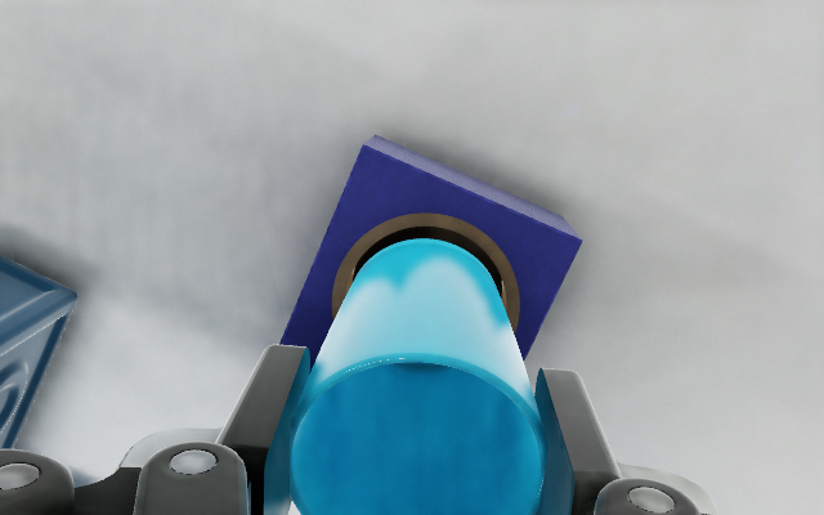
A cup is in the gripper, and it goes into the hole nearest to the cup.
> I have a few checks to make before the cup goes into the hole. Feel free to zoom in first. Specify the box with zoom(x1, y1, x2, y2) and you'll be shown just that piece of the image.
zoom(160, 40, 630, 510)
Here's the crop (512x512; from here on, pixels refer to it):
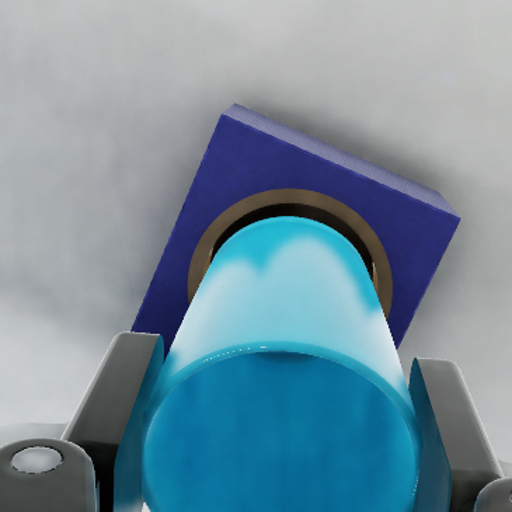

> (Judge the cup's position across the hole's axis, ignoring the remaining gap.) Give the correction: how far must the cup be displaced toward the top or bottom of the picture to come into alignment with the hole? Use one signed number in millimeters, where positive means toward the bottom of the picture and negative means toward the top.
+2 mm

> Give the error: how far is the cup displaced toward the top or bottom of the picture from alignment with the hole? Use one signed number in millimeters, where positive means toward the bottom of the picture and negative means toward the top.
-2 mm

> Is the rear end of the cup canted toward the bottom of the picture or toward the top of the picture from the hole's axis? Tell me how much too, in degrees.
Down, 13 degrees
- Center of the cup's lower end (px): [288, 289]
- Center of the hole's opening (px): [289, 290]
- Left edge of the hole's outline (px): [201, 289]
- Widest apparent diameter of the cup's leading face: 163 px
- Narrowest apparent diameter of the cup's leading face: 144 px
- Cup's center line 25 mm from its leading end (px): [284, 359]
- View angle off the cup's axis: 28 degrees
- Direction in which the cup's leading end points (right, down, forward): [0.04, -0.41, 0.91]

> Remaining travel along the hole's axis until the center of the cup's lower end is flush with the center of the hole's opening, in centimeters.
Can't tell exactly when looking along the axis: probably 0 to 1.2 cm. A side view would help.
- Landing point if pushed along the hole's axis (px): [289, 278]
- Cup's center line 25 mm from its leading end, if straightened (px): [284, 328]
